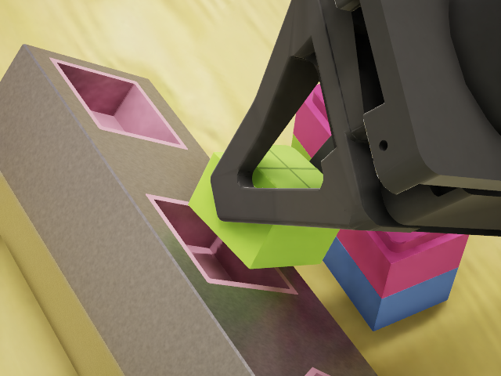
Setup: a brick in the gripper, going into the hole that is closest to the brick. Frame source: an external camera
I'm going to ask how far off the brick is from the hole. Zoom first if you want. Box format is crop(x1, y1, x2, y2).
crop(130, 76, 430, 376)
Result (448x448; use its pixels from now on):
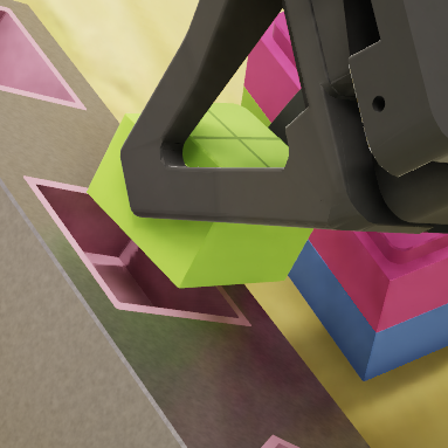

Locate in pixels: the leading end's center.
(186, 236)

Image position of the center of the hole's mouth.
(138, 251)

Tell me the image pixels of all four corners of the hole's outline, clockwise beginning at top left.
(34, 183), (155, 206), (240, 318), (119, 302)

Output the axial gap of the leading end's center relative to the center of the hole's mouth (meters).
0.0060 m

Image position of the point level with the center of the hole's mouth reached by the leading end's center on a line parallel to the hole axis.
(170, 258)

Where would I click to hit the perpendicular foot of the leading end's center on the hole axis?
(154, 229)

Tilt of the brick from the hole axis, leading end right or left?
right

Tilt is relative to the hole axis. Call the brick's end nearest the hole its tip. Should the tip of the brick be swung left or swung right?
It should be swung left.

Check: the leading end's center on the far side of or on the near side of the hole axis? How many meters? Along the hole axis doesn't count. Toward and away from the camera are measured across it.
far side, 0.0067 m

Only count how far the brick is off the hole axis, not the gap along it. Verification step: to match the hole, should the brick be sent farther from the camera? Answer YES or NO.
NO

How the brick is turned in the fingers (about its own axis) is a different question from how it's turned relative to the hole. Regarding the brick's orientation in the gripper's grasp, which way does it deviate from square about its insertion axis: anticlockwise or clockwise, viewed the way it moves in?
Anticlockwise

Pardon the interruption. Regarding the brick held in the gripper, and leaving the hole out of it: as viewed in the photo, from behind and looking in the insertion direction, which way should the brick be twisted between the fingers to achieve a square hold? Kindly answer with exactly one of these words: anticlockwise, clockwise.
clockwise

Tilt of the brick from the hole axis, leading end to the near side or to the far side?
far side

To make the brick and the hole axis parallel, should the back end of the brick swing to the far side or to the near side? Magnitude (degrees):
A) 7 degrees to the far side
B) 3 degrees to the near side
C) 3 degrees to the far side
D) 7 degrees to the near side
C

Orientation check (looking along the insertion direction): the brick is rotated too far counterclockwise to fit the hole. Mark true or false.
True
